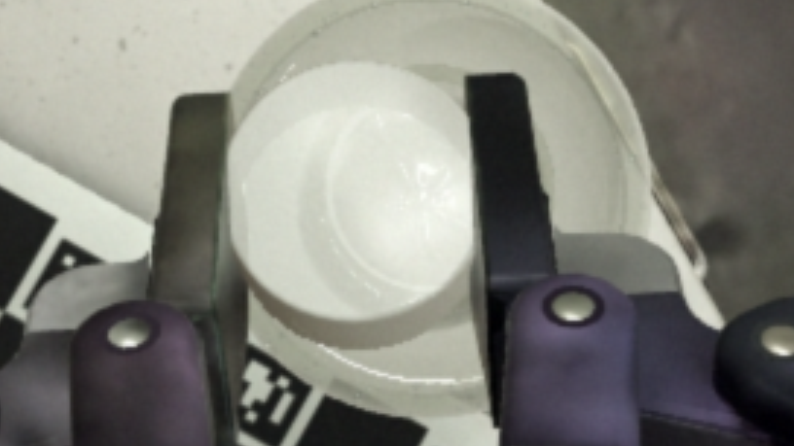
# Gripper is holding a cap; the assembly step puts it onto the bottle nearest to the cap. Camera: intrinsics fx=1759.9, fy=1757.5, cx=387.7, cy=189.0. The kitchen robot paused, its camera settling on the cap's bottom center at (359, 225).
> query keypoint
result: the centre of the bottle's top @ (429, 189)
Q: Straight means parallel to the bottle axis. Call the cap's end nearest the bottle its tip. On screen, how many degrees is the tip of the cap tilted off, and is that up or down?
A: 13.9°, down
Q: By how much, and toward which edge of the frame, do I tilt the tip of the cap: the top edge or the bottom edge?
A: 13.9° toward the top edge
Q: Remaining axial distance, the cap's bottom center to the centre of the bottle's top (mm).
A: Can't tell exactly when looking along the axis: about 10 to 35 mm. A look from the side would settle it.
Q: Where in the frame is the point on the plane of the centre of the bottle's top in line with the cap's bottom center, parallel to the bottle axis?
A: (365, 225)
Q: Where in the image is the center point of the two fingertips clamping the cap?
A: (355, 151)
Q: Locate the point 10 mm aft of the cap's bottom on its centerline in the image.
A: (357, 204)
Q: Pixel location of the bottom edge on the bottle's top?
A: (429, 315)
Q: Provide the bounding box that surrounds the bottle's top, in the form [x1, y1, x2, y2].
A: [304, 63, 555, 314]
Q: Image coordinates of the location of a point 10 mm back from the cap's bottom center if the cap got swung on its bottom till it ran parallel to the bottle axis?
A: (357, 226)
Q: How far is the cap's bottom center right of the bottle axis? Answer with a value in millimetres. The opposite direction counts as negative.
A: -8
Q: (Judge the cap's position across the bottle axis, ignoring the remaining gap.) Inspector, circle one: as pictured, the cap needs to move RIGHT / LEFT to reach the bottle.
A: Right
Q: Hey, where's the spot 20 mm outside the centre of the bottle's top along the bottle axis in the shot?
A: (431, 186)
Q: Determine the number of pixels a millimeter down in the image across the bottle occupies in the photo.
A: 7.6
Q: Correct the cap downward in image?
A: No
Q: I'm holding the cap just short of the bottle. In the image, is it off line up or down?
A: down
